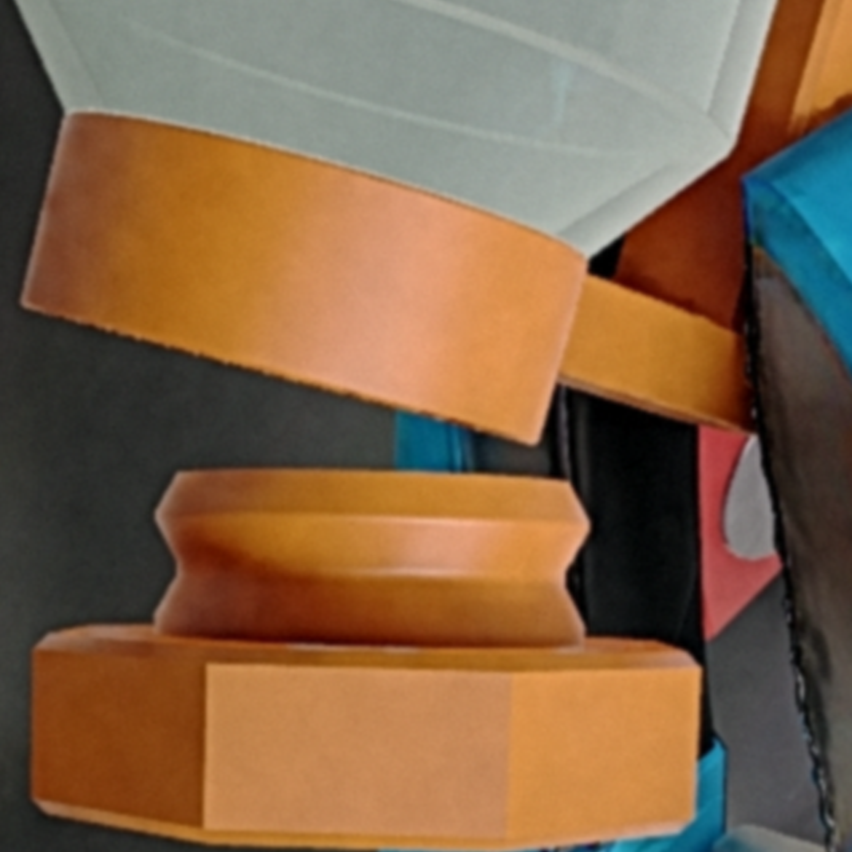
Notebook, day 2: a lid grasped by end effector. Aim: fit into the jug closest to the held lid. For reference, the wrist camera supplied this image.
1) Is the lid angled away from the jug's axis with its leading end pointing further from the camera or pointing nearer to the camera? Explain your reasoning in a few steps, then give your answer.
If it were straight, the lid would be seen about 92° from end-on
It's seen about 88° from end-on
Its tail end leans 92 - 88 = 4° nearer to the camera, so its leading end points further from the camera
Answer: Further

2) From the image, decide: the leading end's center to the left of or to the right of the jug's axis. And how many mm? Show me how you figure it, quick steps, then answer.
Leading end at [373, 479], jug at [280, 376]
Gap along the axis ≈ 5.2 mm
Pushed straight in, it lands at [392, 406]
Its miss has a component of 115.5 px to the right
Scale that way ≈ 13.85 px/mm
Offset = 115.5 / 13.85 = 8.3 mm
Answer: Right, 8.3 mm

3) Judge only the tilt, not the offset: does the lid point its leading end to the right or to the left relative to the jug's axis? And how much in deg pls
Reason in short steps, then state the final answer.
Leading end at [373, 479]
20 mm back along its center line: [365, 765]
If it were straight, that would be at [299, 753]
The difference has a component of 65.2 px to the right
At about 14.09 px/mm, that's 65.2 / 14.09 = 4.6 mm
Its tail end leans asin(4.6 / 20) = 13° that way, so its leading end points to the left
Answer: Left, 13 degrees
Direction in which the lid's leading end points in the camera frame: [0.03, -0.99, -0.11]
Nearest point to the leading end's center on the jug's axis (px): [263, 443]
